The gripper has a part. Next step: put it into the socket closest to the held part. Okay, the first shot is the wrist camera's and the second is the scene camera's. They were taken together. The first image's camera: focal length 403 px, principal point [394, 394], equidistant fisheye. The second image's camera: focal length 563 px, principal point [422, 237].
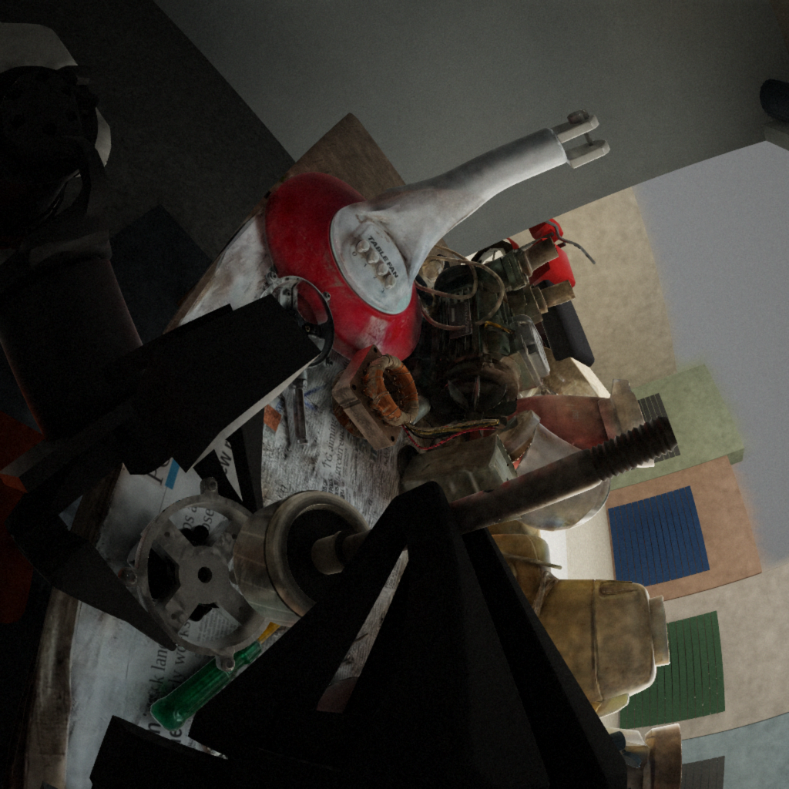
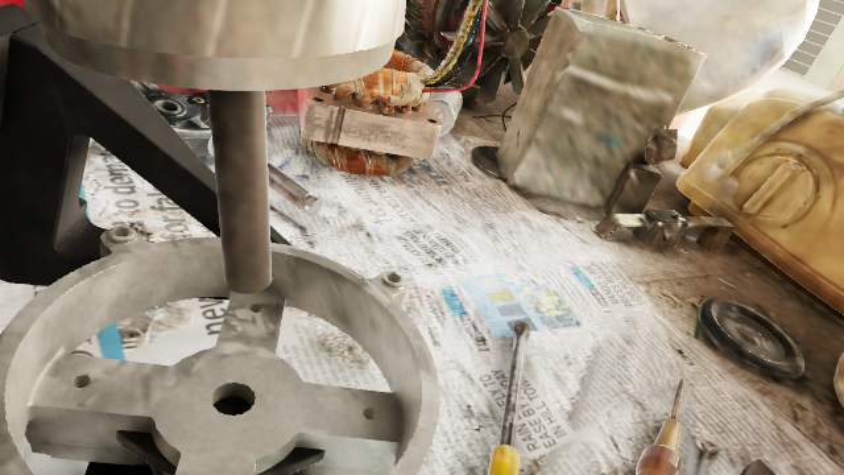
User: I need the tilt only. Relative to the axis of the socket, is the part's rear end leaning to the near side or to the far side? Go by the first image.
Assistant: near side
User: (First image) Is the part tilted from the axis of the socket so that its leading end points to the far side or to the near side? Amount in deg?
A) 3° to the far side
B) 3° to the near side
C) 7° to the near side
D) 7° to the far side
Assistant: D
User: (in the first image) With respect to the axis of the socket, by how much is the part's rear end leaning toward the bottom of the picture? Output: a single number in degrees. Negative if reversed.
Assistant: -6
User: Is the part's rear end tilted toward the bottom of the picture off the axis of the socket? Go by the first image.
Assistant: no
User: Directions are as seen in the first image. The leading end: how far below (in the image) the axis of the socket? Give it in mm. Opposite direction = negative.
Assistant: -0.2
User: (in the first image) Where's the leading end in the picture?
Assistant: [236, 576]
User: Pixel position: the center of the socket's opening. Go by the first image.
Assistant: [205, 574]
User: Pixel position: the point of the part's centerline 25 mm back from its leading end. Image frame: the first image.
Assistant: [264, 570]
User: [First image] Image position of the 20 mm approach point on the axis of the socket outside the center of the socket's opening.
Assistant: [225, 576]
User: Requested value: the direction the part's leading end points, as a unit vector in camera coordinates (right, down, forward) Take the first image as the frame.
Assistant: [-0.73, 0.43, 0.53]
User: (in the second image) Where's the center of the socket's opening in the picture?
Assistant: [233, 398]
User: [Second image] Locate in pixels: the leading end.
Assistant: [248, 280]
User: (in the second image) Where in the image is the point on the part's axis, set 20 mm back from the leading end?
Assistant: [242, 176]
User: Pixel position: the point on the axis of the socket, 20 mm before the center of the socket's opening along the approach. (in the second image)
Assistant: [244, 325]
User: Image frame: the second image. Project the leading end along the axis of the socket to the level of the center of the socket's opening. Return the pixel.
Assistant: [231, 398]
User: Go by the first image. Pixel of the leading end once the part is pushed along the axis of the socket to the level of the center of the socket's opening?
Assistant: [204, 574]
